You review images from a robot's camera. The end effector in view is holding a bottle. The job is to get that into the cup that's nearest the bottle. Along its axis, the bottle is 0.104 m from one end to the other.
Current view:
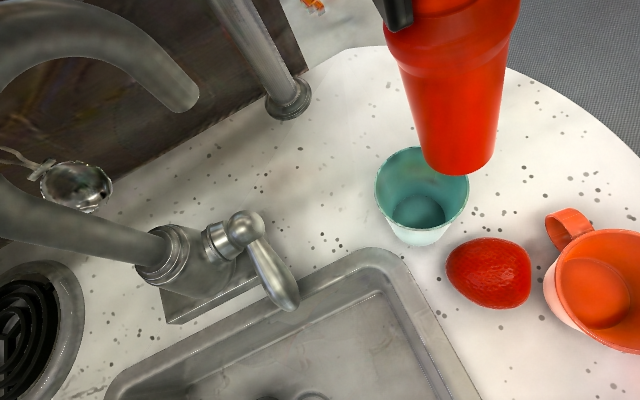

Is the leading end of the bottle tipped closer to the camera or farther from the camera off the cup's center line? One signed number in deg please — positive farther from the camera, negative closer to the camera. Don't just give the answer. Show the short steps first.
If it were straight, the bottle would be seen about 28° from end-on
It's seen about 34° from end-on
Its back end leans 34 - 28 = 6° farther from the camera, so its leading end points closer to the camera
=> -6
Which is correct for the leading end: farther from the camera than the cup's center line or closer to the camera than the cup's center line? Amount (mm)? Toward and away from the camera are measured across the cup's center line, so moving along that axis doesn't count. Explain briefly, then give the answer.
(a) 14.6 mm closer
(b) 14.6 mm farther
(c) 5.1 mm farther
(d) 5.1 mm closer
Leading end at (457, 148), cup at (419, 186)
Gap along the axis ≈ 17.4 mm
Pushed straight in, it lands at (453, 164)
Its miss has a component of 25.9 px farther from the camera
Scale that way ≈ 1.77 px/mm
Offset = 25.9 / 1.77 = 14.6 mm
=> b
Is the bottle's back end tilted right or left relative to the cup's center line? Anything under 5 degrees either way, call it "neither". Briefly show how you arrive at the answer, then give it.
Leading end at (457, 148)
50 mm back along its center line: (451, 67)
If it were straight, that would be at (475, 79)
The difference has a component of 25.9 px left
At about 3.15 px/mm, that's 25.9 / 3.15 = 8.2 mm
Its back end leans asin(8.2 / 50) = 9° that way, so its leading end points right
=> left
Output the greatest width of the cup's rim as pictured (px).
91
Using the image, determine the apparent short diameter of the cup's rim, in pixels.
81
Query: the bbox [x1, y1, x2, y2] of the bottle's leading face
[423, 122, 494, 177]
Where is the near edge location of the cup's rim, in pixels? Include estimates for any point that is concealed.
(412, 228)
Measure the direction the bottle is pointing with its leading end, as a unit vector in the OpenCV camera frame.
[0.39, 0.44, 0.81]
